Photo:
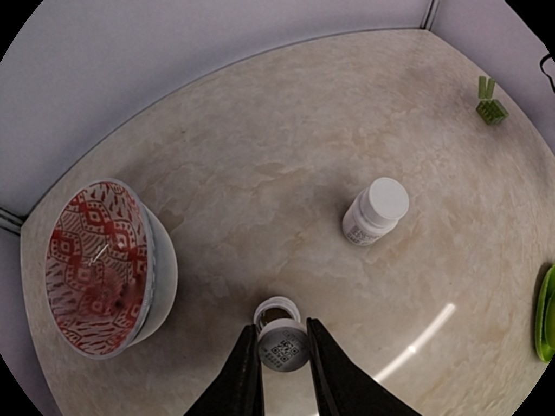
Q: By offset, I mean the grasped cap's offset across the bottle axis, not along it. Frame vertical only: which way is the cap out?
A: Toward the bottom
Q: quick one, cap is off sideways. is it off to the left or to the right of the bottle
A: to the right
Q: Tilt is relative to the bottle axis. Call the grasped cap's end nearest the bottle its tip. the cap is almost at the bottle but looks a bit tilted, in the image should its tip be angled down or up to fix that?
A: its tip should be angled down.
